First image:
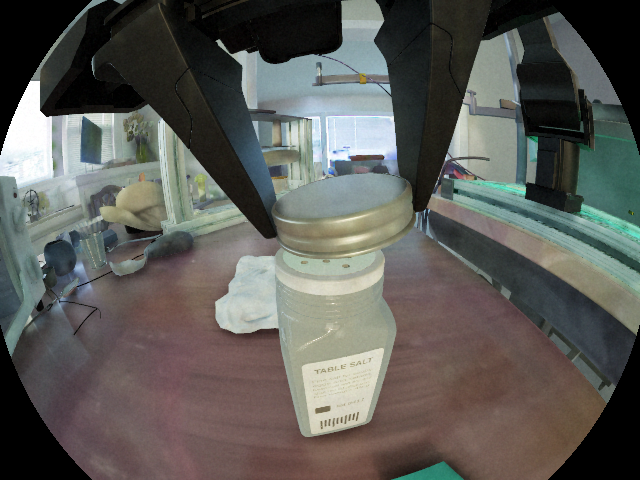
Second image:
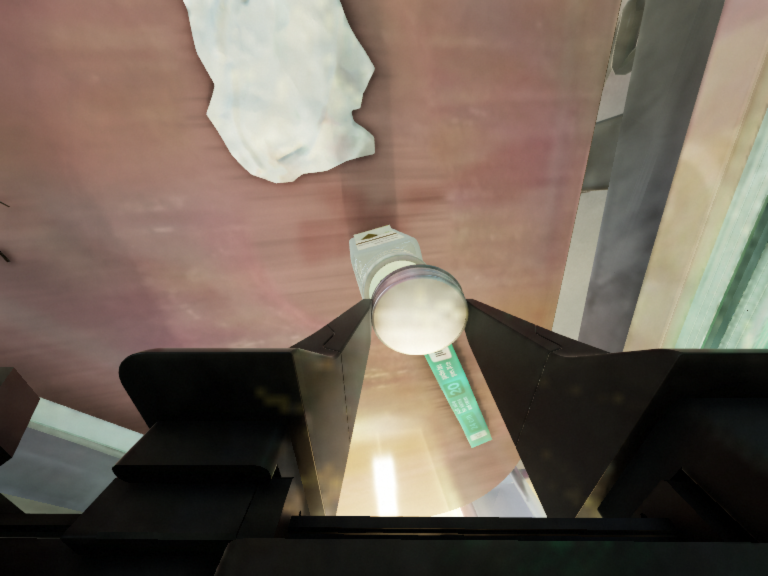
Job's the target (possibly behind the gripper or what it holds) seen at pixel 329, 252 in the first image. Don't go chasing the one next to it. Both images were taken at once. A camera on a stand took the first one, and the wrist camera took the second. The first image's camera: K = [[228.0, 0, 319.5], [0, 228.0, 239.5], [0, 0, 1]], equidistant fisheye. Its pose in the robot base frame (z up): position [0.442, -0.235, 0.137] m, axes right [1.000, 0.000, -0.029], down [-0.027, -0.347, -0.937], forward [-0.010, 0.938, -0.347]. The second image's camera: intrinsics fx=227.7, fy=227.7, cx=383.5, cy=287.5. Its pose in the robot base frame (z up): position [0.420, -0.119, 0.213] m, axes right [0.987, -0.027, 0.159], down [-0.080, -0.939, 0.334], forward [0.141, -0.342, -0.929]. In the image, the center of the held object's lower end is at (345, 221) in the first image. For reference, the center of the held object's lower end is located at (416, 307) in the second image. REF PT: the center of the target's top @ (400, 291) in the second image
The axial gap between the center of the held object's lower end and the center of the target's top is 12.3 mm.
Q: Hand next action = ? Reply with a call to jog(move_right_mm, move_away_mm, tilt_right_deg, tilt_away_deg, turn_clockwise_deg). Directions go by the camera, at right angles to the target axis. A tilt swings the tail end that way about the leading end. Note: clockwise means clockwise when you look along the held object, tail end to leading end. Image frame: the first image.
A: jog(-5.3, 3.5, 10, 8, 0)
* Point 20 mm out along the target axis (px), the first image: (328, 196)
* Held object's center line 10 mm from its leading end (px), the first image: (339, 191)
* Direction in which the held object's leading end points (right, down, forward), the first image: [0.21, 0.86, 0.46]
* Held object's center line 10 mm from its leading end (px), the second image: (419, 319)
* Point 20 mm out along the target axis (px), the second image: (410, 307)
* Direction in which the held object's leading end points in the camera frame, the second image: [0.02, -0.46, 0.89]
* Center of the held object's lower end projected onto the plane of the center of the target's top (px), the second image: (410, 297)
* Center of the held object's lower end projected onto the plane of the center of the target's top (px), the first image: (345, 256)
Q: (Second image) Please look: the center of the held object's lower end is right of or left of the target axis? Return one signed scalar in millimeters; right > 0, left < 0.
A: 5.2
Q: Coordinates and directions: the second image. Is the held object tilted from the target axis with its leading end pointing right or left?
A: Right
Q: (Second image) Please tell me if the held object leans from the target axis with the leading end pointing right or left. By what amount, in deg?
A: Right, 10°
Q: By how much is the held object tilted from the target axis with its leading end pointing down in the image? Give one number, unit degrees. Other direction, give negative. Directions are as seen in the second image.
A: -8
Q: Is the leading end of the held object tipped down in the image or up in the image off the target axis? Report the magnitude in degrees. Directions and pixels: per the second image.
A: Up, 8°
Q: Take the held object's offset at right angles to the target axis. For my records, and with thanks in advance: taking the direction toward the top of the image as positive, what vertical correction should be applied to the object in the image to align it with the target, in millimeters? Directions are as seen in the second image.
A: +3.7 mm
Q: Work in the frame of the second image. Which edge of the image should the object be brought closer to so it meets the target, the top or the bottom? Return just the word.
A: top
